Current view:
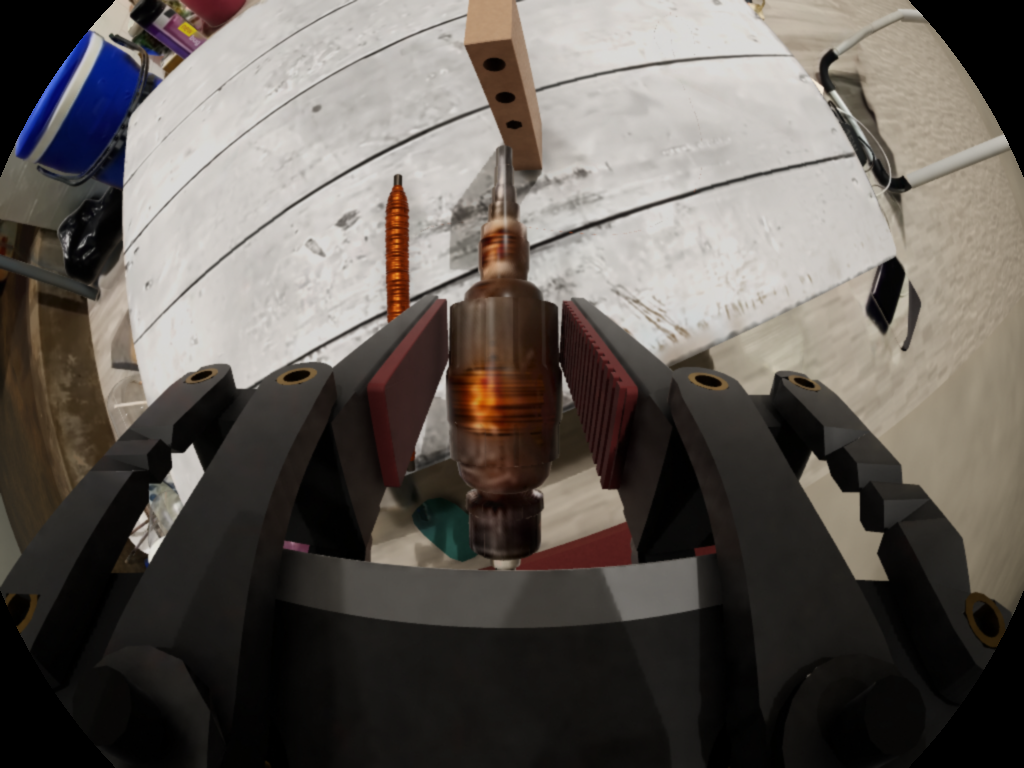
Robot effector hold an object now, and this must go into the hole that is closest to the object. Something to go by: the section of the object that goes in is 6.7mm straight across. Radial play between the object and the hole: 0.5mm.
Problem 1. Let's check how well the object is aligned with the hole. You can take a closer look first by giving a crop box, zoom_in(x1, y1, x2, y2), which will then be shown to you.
zoom_in(410, 80, 580, 250)
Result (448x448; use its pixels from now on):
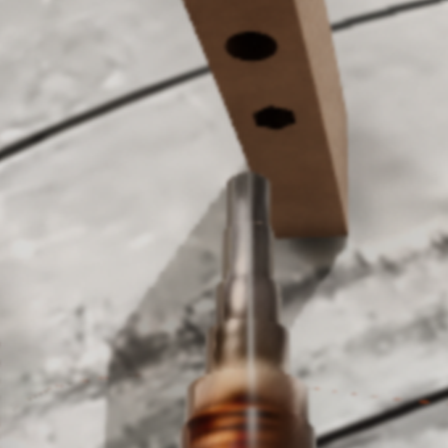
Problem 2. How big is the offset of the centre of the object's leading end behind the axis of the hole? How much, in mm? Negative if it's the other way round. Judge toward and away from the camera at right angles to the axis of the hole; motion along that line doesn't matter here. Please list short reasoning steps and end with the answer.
Leading end at [248, 180], hole at [251, 46]
Gap along the axis ≈ 26.1 mm
Pushed straight in, it lands at [251, 36]
Its miss has a component of 10.1 px toward the viewer
Scale that way ≈ 3.92 px/mm
Offset = 10.1 / 3.92 = 2.6 mm
Answer: -2.6
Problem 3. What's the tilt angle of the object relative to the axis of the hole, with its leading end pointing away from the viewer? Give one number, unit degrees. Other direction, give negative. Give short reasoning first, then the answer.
If it were straight, the object would be seen about 60° from end-on
It's seen about 55° from end-on
Its tail end leans 60 - 55 = 5° toward the viewer, so its leading end points away from the viewer
Answer: 5
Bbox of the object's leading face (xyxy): [226, 168, 270, 191]
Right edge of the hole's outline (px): [277, 47]
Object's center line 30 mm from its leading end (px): [247, 374]
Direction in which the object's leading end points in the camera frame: [0.00, -1.00, -0.01]
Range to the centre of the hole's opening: 16.0 cm
